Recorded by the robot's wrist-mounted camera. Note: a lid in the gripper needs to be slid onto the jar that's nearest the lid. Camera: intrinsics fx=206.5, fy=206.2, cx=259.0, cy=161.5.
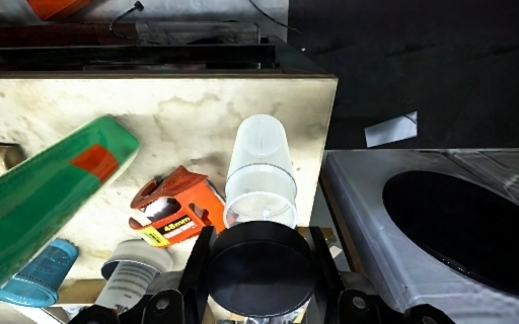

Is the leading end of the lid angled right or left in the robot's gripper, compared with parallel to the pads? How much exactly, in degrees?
Right, 1°

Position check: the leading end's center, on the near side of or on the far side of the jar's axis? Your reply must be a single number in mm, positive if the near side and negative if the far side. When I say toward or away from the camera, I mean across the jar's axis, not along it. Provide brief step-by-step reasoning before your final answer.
Leading end at (260, 261), jar at (260, 219)
Gap along the axis ≈ 18.3 mm
Pushed straight on, it lands at (261, 230)
Its miss has a component of 11.2 px to the far side
Scale that way ≈ 1.18 px/mm
Offset = 11.2 / 1.18 = 9.5 mm
=> -9.5

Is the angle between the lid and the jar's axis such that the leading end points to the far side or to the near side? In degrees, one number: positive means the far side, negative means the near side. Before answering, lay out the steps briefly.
Leading end at (260, 261)
10 mm back along its center line: (260, 279)
If it were straight, that would be at (260, 282)
The difference has a component of 2.2 px to the near side
At about 1.12 px/mm, that's 2.2 / 1.12 = 2.0 mm
Its rear end leans asin(2.0 / 10) = 12° that way, so its leading end points to the far side
=> 12

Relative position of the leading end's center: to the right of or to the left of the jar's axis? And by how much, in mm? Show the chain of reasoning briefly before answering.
Leading end at (260, 261), jar at (260, 219)
Gap along the axis ≈ 18.3 mm
Pushed straight on, it lands at (261, 230)
Its miss has a component of 0.8 px right
Scale that way ≈ 1.79 px/mm
Offset = 0.8 / 1.79 = 0.4 mm
=> Right, 0.4 mm
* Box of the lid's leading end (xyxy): [209, 219, 311, 295]
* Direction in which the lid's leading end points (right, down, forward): [0.01, -0.38, 0.92]
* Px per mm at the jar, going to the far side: 1.2
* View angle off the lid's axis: 48°
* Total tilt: 11°
